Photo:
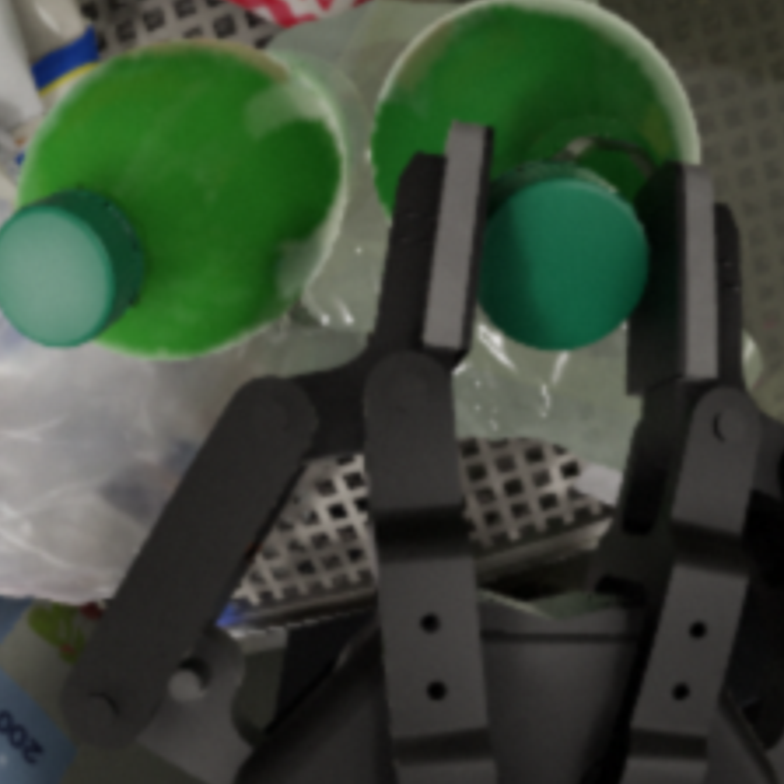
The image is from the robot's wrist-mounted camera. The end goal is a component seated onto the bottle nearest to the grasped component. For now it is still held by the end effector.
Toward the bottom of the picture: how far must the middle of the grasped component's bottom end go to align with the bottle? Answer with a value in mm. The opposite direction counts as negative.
-5.9
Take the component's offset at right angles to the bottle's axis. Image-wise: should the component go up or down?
Up
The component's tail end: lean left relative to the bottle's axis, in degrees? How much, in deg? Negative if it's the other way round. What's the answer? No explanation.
1
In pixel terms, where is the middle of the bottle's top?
(610, 206)
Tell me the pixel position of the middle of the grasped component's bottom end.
(546, 243)
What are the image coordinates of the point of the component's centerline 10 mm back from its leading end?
(556, 258)
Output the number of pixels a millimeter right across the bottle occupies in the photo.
5.0
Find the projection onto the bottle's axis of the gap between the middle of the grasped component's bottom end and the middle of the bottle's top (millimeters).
4.9 mm
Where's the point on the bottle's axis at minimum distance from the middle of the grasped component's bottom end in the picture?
(617, 211)
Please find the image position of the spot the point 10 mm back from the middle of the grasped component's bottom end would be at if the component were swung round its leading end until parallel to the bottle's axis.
(557, 256)
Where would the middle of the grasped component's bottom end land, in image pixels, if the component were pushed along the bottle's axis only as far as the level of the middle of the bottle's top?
(542, 237)
